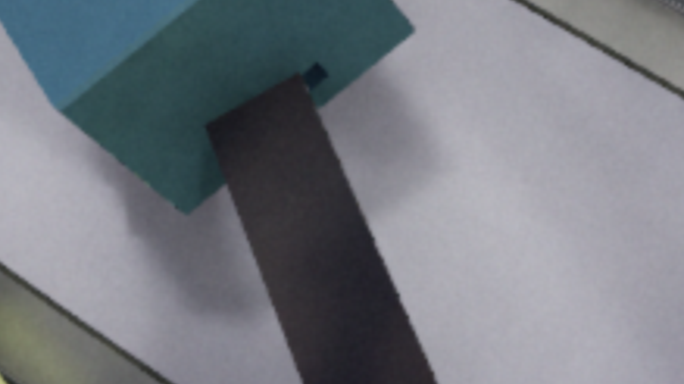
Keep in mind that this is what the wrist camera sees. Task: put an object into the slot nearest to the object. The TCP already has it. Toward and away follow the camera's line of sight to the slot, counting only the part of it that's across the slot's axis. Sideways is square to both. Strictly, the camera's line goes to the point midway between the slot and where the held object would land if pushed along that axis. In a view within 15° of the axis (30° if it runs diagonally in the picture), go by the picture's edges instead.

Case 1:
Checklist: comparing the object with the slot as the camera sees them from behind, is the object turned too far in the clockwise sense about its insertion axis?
Yes

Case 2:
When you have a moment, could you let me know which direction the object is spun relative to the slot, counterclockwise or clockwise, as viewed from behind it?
Clockwise

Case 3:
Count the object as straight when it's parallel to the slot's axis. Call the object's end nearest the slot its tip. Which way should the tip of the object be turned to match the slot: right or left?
Left

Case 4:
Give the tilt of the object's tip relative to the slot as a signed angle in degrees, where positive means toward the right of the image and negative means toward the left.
+10.1°

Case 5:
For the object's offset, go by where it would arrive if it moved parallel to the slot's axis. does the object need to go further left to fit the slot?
no

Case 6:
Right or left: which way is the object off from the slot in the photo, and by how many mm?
Left, 2 mm

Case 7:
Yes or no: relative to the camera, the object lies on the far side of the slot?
No

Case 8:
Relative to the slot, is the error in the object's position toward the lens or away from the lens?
Toward the lens

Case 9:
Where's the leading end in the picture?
(253, 101)

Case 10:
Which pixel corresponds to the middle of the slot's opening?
(277, 105)

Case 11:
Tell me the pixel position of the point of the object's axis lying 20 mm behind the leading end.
(324, 268)

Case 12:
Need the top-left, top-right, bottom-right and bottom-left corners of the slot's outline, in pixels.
(224, 136), (317, 62), (329, 75), (237, 149)

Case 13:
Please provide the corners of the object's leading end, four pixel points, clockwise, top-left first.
(201, 120), (299, 71), (305, 82), (209, 130)

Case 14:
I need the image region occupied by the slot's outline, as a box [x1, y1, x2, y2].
[224, 62, 329, 149]

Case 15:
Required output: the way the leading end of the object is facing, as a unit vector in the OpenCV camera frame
[-0.32, -0.71, 0.62]

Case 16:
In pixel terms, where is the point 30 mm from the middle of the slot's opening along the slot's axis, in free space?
(440, 332)

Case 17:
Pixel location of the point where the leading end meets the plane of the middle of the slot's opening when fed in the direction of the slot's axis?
(252, 99)

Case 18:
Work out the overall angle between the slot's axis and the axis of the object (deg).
10.2
